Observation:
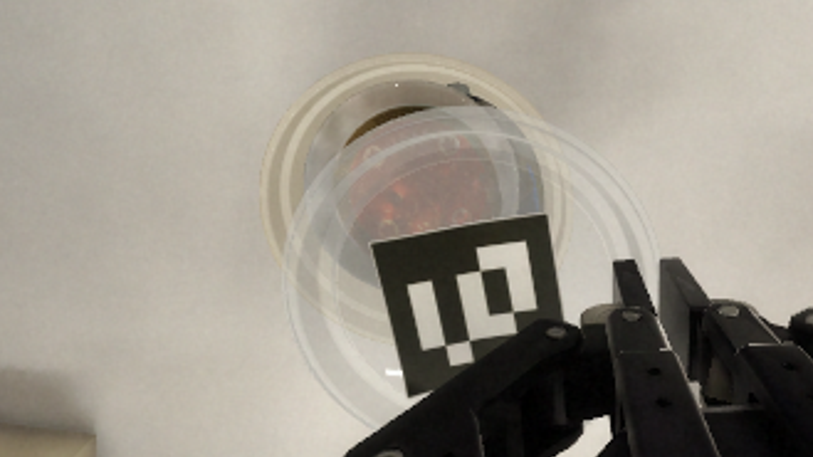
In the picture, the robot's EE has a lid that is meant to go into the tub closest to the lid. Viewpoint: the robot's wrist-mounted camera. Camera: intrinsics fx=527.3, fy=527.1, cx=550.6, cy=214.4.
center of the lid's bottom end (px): (477, 290)
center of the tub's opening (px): (421, 214)
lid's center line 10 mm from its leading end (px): (474, 303)
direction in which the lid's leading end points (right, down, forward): [-0.03, -0.27, 0.96]
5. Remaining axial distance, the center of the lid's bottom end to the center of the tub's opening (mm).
Hard to tell at this size: about 20 to 41 mm. A closer look would help.
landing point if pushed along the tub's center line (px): (481, 256)
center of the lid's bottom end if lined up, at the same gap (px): (407, 243)
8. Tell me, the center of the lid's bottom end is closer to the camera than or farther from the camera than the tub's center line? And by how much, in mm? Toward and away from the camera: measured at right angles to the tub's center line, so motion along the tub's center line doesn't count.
farther, 10.2 mm
